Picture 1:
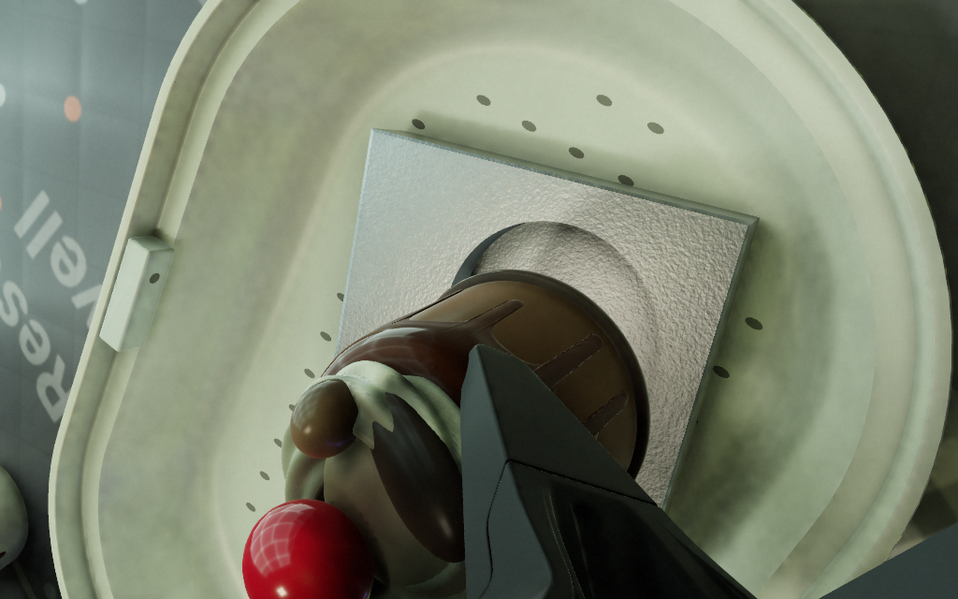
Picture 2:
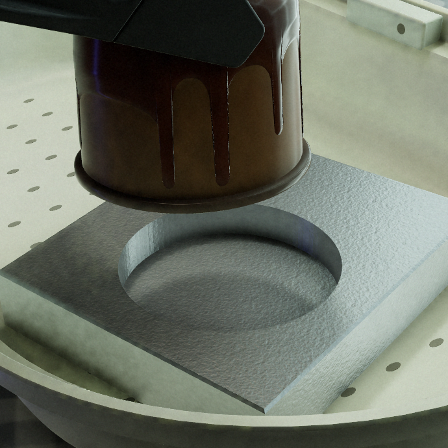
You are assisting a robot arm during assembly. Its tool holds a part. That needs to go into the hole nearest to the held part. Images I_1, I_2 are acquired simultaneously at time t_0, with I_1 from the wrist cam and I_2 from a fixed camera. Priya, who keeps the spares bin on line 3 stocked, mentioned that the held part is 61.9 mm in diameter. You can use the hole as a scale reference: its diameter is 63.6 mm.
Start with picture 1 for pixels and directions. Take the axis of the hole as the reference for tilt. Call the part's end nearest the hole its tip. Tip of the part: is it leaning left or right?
Right.
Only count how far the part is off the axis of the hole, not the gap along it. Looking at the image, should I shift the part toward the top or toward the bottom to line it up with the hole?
Shift it toward the top of the image.
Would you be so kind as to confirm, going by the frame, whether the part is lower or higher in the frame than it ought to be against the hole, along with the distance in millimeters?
Lower, 7.1 mm
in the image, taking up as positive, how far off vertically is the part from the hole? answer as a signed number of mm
-7.1 mm
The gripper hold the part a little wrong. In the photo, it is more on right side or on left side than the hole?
Right side
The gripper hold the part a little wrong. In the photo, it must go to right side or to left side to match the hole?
Left side
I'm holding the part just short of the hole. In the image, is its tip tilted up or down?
Up
